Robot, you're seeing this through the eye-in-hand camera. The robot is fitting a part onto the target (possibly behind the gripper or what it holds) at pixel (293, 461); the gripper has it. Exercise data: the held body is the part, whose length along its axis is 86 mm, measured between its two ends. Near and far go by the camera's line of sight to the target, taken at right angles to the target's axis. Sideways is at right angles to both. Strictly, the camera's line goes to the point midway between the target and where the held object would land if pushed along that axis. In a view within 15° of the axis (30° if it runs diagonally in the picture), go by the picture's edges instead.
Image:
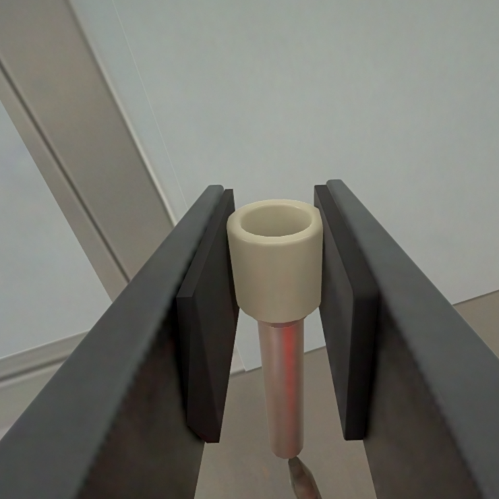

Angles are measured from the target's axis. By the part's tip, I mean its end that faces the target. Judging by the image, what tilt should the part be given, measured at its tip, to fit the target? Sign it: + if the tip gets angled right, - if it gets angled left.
11°
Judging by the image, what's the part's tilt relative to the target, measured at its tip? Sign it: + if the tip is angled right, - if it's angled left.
-11°
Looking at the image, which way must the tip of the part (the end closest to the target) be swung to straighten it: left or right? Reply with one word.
right
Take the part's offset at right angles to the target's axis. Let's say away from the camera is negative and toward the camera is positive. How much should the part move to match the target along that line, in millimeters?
+4.0 mm
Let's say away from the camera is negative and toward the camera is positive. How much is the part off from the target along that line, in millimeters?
-4.0 mm
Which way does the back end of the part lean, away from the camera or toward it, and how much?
Toward the camera, 7 degrees.
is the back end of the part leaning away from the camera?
no
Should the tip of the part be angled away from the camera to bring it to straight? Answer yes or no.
no
